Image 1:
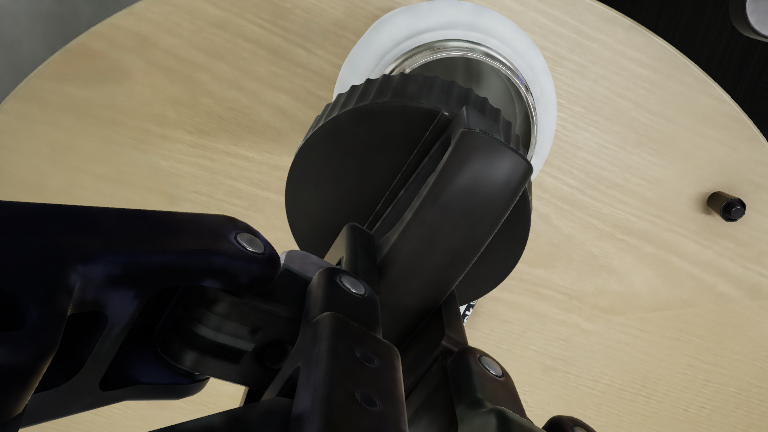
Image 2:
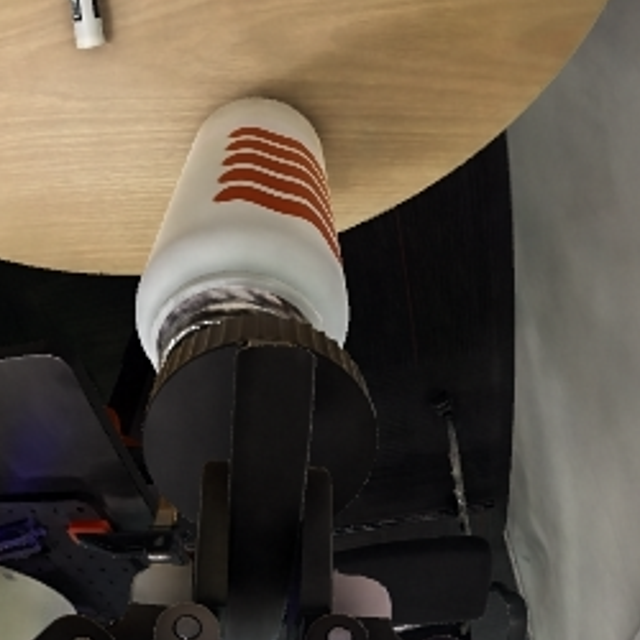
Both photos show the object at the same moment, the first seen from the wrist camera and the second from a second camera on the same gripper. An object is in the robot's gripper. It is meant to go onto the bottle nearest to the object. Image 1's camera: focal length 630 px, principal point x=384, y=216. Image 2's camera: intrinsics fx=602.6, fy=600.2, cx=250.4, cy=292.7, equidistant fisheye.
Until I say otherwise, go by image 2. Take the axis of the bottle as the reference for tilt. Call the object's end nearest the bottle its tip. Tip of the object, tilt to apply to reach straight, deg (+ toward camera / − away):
17°
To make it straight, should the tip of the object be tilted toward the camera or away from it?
The tip should be tilted 17° toward the camera.
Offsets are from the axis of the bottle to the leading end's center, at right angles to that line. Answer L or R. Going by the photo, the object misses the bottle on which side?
R
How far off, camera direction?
14.5 mm too close to the camera.
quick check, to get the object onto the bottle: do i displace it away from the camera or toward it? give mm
away from the camera, 14.5 mm
